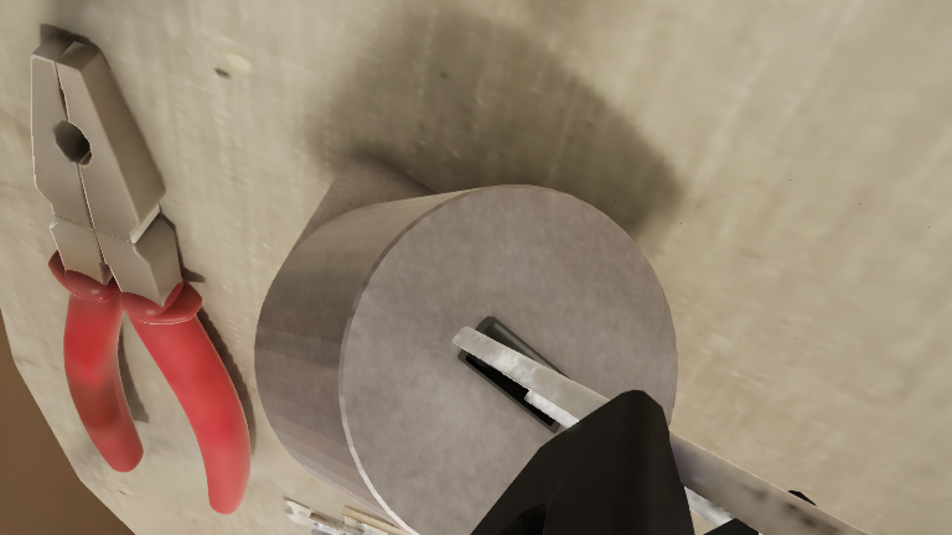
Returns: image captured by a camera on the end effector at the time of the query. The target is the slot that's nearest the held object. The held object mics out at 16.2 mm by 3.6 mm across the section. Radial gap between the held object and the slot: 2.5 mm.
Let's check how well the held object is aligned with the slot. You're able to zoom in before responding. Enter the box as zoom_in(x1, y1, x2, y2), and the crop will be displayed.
zoom_in(200, 25, 710, 535)
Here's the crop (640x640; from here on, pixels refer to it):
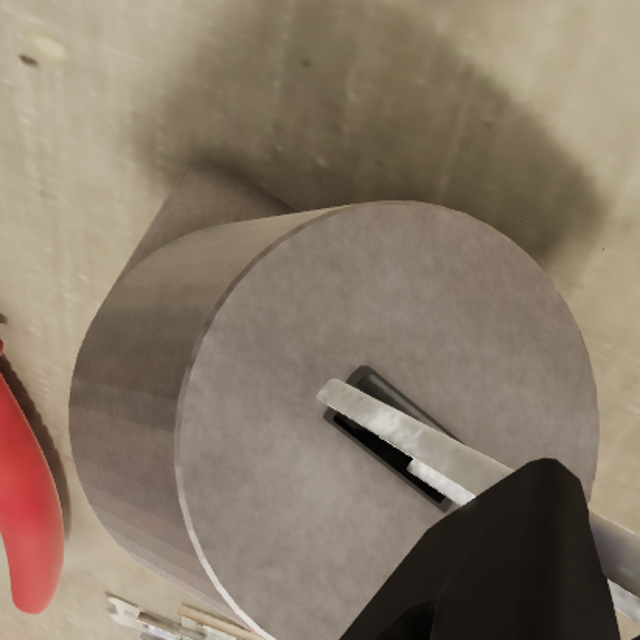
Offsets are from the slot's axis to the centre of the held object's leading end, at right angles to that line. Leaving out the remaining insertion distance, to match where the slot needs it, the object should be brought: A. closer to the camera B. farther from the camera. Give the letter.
B
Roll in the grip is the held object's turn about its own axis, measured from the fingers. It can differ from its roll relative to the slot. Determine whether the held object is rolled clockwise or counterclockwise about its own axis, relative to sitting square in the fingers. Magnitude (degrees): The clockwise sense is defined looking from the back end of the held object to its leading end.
counterclockwise, 1°
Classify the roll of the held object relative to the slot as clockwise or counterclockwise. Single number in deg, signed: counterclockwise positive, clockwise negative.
-1
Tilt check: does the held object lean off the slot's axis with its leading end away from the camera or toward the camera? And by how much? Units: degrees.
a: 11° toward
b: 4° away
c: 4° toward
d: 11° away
d
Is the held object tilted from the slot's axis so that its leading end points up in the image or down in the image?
up
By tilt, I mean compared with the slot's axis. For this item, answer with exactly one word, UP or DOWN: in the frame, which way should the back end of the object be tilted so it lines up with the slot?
UP
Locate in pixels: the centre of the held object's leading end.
(371, 423)
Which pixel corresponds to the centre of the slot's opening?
(403, 437)
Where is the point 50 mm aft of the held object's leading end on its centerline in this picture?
(494, 496)
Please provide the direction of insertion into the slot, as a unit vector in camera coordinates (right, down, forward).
[-0.42, 0.00, 0.91]
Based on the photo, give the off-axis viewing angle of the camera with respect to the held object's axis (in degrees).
16°
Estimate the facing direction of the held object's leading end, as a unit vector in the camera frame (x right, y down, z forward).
[-0.22, -0.06, 0.97]
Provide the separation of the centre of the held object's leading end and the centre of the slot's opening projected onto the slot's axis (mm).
12 mm
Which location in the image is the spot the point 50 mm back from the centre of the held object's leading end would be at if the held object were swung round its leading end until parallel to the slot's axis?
(591, 462)
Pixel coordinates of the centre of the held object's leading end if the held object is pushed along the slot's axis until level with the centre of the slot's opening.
(334, 416)
